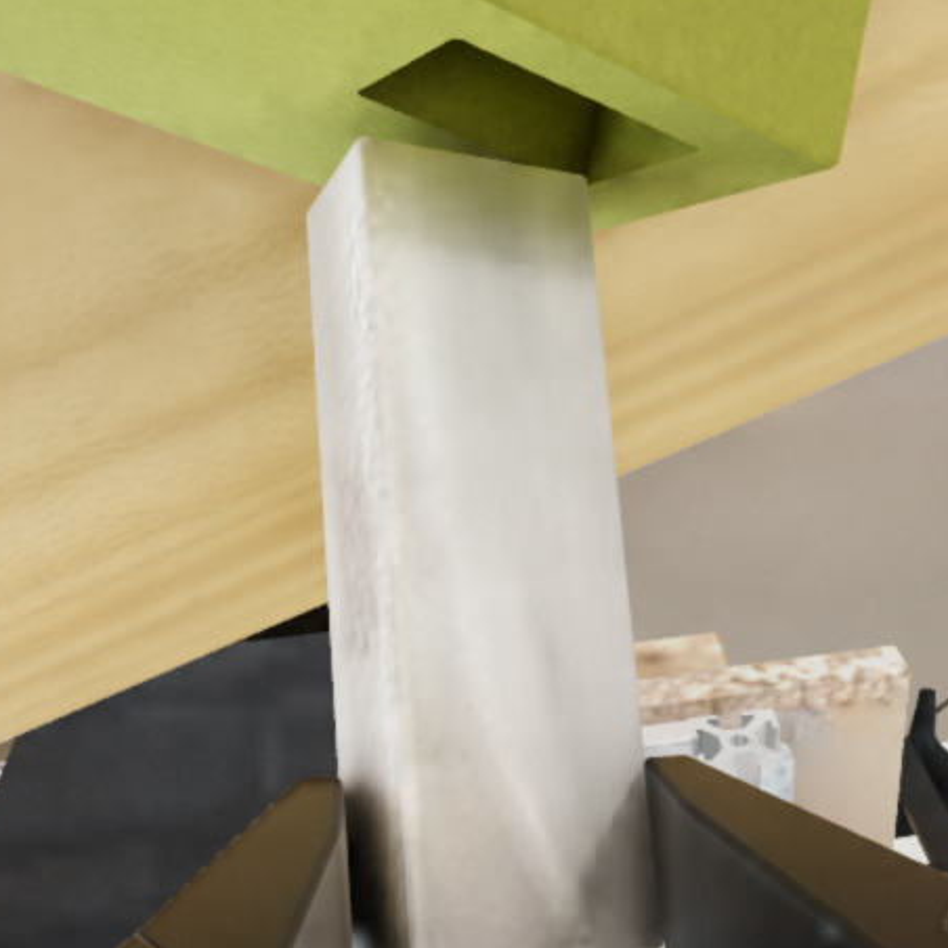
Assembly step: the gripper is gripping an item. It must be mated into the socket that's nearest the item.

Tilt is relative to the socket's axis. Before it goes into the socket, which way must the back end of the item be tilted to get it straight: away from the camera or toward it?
The back end must be tilted 12° away from the camera.

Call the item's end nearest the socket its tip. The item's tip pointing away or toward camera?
away

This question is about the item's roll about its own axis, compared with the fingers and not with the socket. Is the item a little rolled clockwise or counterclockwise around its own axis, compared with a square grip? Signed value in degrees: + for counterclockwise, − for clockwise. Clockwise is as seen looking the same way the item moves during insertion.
-22

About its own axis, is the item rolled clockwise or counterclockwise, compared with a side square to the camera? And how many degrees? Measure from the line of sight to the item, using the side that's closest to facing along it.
Clockwise, 28 degrees

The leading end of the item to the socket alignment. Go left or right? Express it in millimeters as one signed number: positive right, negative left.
+6.5
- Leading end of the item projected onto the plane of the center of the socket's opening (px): (451, 151)
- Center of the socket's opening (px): (526, 121)
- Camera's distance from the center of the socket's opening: 12.0 cm
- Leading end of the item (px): (444, 193)
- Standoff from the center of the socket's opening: 4.2 mm

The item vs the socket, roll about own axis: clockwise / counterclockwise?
Counterclockwise

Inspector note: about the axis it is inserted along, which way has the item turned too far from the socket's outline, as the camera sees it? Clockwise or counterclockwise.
counterclockwise
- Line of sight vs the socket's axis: 69 degrees

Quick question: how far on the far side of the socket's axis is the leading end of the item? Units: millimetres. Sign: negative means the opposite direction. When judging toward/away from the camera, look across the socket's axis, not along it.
+10.7

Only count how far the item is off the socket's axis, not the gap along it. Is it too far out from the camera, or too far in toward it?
Too far out from the camera, 10.7 mm.

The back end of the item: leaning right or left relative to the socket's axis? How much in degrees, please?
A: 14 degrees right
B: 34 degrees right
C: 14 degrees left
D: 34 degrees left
A

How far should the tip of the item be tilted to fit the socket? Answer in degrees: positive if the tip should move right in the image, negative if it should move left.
+14°
